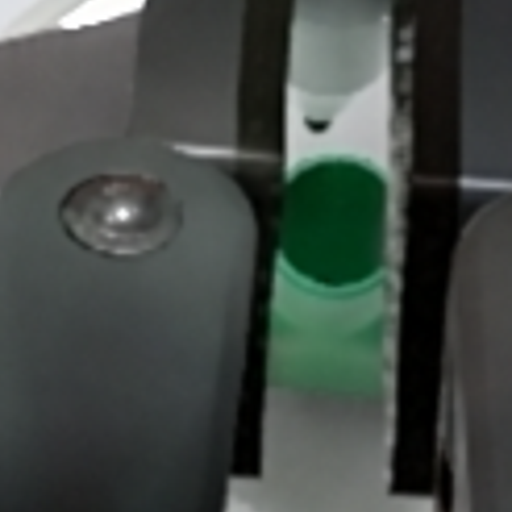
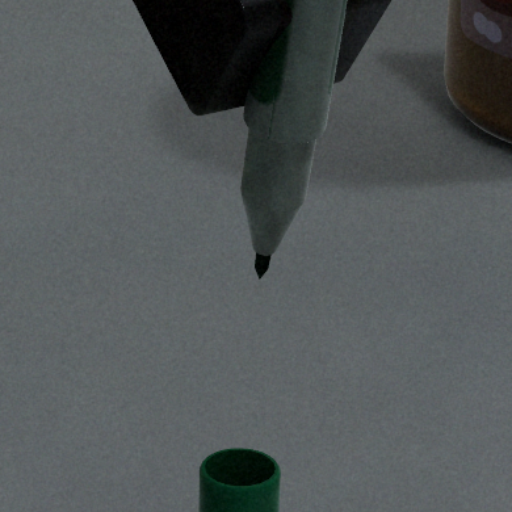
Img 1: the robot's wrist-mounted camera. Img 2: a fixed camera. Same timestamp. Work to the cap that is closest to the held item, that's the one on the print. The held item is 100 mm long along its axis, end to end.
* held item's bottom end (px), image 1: [315, 134]
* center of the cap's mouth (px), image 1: [336, 222]
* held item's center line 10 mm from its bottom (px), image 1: [325, 65]
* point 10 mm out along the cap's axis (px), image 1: [342, 192]
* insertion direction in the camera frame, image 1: [-0.05, 0.31, 0.95]
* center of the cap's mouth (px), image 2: [240, 467]
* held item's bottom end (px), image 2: [259, 279]
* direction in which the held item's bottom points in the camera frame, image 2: [-0.12, 0.77, 0.63]
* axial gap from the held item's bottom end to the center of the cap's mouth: 27 mm
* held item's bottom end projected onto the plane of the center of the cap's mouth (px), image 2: [254, 462]
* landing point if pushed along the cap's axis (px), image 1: [304, 223]
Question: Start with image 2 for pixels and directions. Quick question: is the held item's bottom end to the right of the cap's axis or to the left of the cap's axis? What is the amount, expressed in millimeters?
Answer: 2 mm right
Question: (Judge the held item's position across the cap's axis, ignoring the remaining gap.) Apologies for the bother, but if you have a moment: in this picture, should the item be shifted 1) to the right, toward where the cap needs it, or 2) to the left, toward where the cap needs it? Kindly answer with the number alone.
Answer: 2
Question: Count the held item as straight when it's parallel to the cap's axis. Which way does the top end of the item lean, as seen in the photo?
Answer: Right
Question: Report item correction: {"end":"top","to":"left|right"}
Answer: {"end":"top","to":"left"}
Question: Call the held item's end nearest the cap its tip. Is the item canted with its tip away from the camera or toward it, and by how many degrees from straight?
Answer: Tip away from the camera, 11°
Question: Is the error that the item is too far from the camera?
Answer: Yes
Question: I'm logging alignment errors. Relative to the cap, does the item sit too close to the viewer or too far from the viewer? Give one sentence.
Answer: It sits too far from the viewer.
